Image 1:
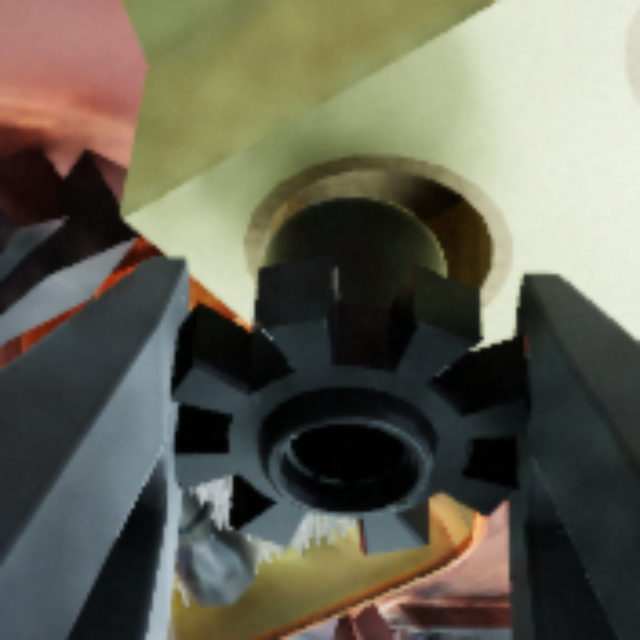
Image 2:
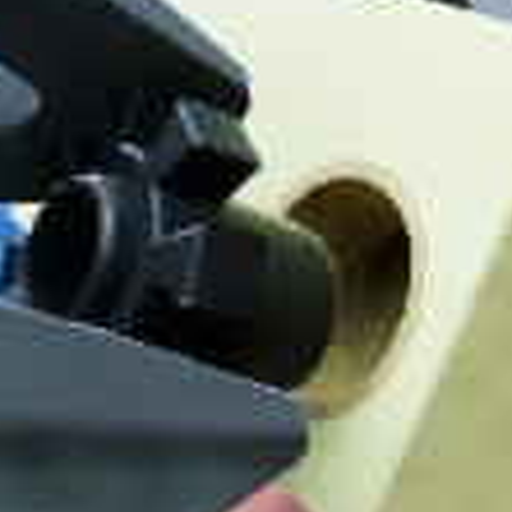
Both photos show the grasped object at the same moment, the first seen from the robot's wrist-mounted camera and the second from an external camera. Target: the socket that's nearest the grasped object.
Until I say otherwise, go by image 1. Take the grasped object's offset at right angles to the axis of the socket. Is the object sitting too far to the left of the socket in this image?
Yes
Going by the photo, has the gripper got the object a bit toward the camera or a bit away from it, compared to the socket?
A bit toward the camera, 2.4 mm.
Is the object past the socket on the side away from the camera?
No
